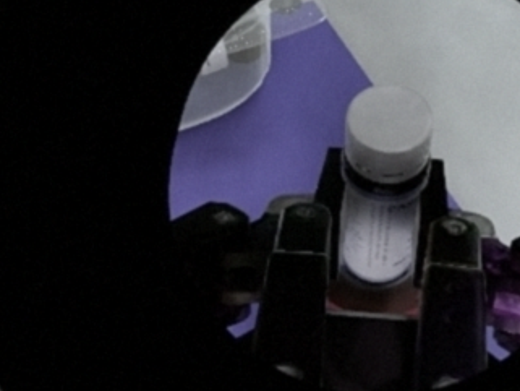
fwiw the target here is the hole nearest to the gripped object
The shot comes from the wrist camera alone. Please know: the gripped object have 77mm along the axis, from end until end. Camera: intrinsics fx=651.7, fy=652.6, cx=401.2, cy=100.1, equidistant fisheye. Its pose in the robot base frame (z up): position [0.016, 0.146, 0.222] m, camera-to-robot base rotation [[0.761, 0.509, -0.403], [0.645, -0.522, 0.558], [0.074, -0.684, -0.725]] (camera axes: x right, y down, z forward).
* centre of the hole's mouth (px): (377, 250)
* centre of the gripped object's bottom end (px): (377, 254)
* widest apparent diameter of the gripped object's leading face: 69 px
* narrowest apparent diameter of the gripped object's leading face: 61 px
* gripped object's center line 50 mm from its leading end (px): (384, 176)
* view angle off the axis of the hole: 30 degrees
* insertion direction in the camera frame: [-0.07, 0.68, 0.73]
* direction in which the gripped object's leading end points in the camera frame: [-0.07, 0.63, 0.77]
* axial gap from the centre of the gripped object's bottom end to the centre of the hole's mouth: 2.5 mm
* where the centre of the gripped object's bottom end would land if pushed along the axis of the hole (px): (377, 258)
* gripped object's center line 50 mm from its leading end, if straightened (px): (385, 164)

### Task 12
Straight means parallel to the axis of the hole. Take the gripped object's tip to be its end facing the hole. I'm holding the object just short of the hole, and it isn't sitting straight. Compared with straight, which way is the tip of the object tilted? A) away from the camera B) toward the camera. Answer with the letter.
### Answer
A

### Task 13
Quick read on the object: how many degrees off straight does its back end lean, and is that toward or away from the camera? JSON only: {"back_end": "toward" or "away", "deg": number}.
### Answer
{"back_end": "toward", "deg": 4}

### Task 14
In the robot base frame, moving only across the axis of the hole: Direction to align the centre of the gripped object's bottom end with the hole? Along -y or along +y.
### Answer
+y

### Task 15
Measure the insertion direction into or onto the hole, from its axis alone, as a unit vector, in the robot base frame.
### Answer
[0.00, 0.00, -1.00]

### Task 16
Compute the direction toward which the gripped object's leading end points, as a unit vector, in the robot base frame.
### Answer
[-0.05, 0.06, -1.00]

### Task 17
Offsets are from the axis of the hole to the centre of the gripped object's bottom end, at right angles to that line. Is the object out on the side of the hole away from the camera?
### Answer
No

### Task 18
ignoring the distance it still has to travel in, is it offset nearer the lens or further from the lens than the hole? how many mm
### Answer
nearer the lens, 3.3 mm

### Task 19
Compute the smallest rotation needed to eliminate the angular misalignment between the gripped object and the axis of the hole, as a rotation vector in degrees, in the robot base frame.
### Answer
[-3, -3, 0]
